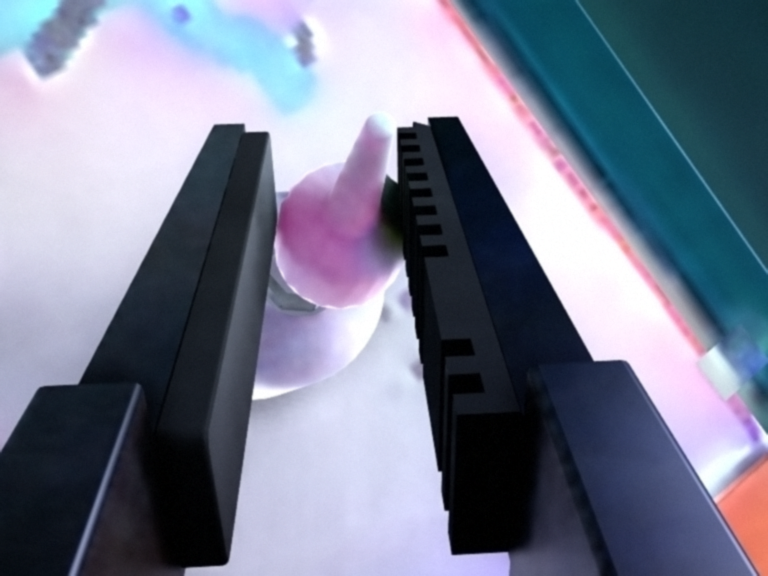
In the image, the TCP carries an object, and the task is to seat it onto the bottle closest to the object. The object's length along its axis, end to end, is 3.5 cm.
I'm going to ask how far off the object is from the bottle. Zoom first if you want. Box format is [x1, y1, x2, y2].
[130, 50, 460, 380]
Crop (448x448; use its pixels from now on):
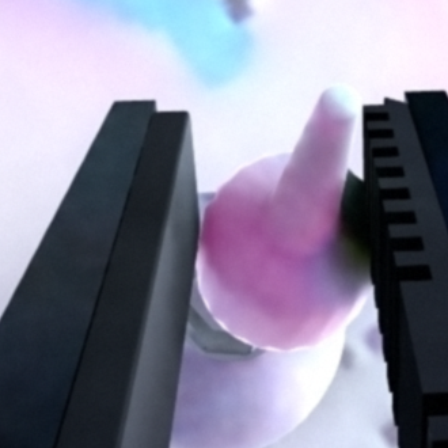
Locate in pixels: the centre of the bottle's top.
[233, 289]
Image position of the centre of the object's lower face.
[281, 270]
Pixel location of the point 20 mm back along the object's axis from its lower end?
[306, 187]
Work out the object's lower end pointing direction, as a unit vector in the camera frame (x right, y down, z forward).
[-0.15, 0.28, 0.95]
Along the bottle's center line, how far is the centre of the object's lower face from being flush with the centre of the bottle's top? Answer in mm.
Unclear from nearly end-on: about 3 to 16 mm. A side view would settle it.
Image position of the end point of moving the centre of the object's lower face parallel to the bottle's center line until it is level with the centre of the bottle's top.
[266, 300]
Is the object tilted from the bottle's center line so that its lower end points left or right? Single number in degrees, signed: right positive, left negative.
+1
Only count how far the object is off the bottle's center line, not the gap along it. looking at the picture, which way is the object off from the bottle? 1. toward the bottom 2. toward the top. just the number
1
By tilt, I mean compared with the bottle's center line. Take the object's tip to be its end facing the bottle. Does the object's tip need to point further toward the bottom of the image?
No
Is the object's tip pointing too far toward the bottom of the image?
Yes
